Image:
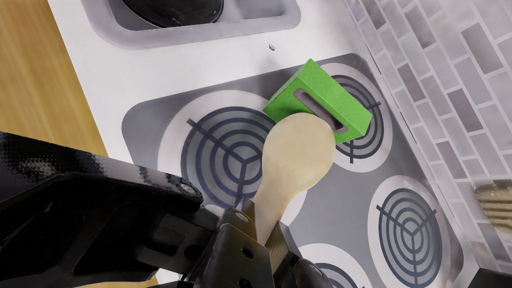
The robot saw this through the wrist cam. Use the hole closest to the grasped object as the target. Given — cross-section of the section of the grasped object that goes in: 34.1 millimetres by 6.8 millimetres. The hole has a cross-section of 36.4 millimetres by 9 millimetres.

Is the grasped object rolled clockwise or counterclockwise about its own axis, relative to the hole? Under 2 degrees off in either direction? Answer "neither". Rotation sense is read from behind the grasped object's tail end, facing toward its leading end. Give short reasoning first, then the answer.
Across its leading end, its midline runs from [305, 112] to [327, 122]
Matched to the hole, that would run from [307, 110] to [324, 124]
So it's rolled about 23° counterclockwise
So: Counterclockwise

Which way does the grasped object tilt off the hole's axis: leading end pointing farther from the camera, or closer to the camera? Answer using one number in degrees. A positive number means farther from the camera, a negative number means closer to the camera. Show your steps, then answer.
If it were straight, the grasped object would be seen about 51° from end-on
It's seen about 53° from end-on
Its tail end leans 53 - 51 = 2° farther from the camera, so its leading end points closer to the camera
So: -2

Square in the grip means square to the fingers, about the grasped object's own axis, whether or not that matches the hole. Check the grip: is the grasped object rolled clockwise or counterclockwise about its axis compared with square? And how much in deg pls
Counterclockwise, 12 degrees

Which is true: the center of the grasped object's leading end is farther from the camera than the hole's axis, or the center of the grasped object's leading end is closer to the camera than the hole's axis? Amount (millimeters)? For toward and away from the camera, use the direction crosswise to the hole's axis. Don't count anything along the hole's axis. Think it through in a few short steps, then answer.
Leading end at [316, 117], hole at [320, 111]
Gap along the axis ≈ 0.6 mm
Pushed straight in, it lands at [316, 117]
Its miss has a component of 6.4 px farther from the camera
Scale that way ≈ 0.98 px/mm
Offset = 6.4 / 0.98 = 6.5 mm
So: Farther, 6.5 mm

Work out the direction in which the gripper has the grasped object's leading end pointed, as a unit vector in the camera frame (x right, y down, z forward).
[0.51, -0.77, 0.40]
